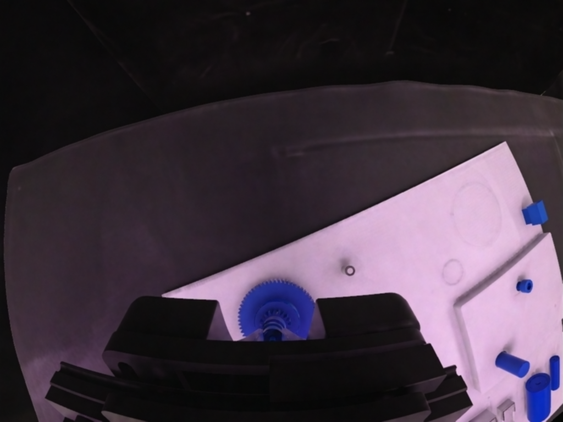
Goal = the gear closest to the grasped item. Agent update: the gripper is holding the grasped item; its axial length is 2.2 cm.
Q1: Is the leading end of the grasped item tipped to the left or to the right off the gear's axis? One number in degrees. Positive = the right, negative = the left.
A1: -5
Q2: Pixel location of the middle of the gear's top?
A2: (273, 330)
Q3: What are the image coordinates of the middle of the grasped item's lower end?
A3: (272, 332)
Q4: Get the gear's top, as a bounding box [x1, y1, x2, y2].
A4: [261, 319, 285, 341]
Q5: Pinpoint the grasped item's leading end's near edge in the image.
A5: (276, 322)
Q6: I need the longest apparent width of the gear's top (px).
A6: 24
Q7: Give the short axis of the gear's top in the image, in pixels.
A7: 22
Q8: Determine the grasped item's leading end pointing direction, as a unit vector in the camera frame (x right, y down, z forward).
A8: [-0.02, 0.16, 0.99]
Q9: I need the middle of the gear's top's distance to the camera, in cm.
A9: 18.0 cm
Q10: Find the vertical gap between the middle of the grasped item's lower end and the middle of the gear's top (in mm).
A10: 1.4
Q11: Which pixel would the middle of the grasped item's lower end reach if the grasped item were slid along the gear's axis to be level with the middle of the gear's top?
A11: (273, 331)
